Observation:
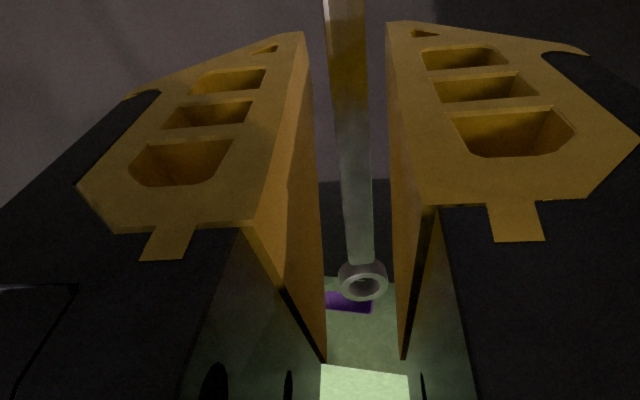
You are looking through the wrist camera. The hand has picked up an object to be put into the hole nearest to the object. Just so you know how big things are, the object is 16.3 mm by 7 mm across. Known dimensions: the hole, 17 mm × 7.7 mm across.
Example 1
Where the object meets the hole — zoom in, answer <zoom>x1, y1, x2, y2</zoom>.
<zoom>240, 140, 490, 390</zoom>
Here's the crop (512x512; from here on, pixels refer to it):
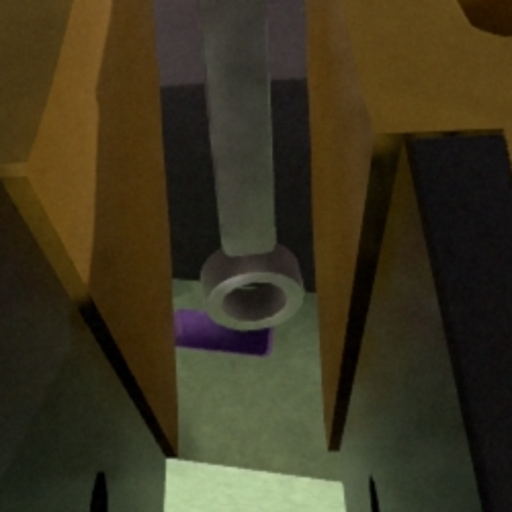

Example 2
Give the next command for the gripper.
Roll the object 14° clockwise, as seen from its back end. Shift the object 5.7 mm left and 3.5 mm away from the camera. Then slide it straight in.

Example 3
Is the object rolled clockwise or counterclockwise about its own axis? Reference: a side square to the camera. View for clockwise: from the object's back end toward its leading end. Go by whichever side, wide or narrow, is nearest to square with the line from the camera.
Counterclockwise

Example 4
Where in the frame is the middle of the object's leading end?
(253, 314)

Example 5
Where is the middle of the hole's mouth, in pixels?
(221, 332)

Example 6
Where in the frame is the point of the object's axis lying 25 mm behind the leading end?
(246, 219)

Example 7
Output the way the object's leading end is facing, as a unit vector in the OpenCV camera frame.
[0.11, 0.72, 0.68]

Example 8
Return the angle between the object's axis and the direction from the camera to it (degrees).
34

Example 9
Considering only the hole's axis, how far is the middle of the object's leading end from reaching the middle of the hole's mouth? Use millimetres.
10.2 mm

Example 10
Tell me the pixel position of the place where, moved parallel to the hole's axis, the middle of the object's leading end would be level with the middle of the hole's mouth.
(254, 348)

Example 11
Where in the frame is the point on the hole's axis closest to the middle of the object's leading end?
(219, 298)
